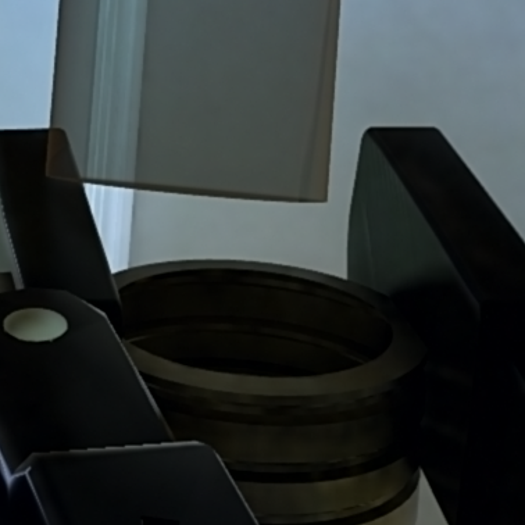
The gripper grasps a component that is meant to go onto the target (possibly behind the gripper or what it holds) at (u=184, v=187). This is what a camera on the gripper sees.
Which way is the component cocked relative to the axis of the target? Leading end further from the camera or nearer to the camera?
nearer
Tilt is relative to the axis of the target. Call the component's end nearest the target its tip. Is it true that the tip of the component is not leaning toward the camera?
No
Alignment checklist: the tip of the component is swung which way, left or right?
left
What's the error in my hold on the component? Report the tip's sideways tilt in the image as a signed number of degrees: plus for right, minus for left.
-2°
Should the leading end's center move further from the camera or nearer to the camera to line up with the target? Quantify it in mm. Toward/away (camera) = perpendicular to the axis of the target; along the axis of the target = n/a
Can't tell exactly from this view: probably between 5 mm nearer and 6 mm further. I'd look again from closer, or from another side.
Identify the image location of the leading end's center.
[246, 318]
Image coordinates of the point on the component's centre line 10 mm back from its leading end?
[241, 424]
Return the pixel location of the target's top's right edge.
[328, 201]
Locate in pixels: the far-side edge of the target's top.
[187, 182]
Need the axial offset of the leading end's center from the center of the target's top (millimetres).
11
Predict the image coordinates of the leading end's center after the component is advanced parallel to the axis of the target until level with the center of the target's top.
[254, 194]
